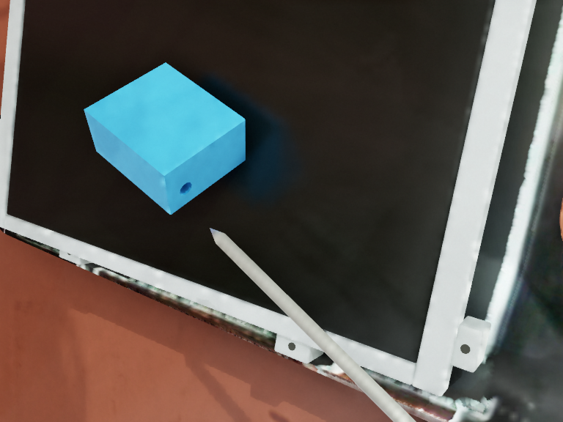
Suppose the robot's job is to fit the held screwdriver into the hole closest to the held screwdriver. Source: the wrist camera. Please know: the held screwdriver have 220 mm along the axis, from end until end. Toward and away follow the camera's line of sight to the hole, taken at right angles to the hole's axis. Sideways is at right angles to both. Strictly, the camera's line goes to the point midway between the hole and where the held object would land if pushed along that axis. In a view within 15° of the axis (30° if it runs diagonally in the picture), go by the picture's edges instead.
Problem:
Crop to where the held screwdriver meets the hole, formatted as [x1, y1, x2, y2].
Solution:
[120, 130, 280, 290]
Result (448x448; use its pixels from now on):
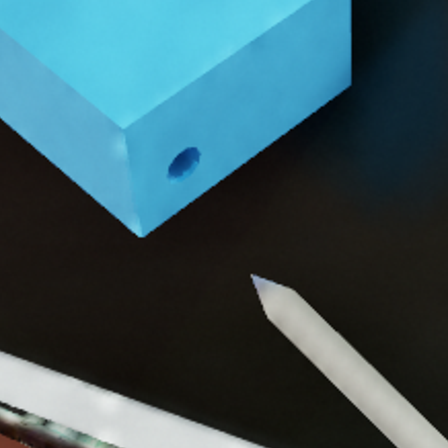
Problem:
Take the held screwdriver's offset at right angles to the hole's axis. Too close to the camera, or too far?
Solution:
Too close.
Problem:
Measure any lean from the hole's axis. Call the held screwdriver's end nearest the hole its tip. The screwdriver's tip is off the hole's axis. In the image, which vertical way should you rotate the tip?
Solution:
Down
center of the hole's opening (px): (183, 165)
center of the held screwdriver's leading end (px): (250, 274)
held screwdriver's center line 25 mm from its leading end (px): (384, 407)
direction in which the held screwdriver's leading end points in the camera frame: [-0.69, -0.63, 0.37]
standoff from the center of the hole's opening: 20.4 mm
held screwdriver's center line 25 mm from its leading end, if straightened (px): (394, 394)
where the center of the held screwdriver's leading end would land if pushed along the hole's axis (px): (143, 183)
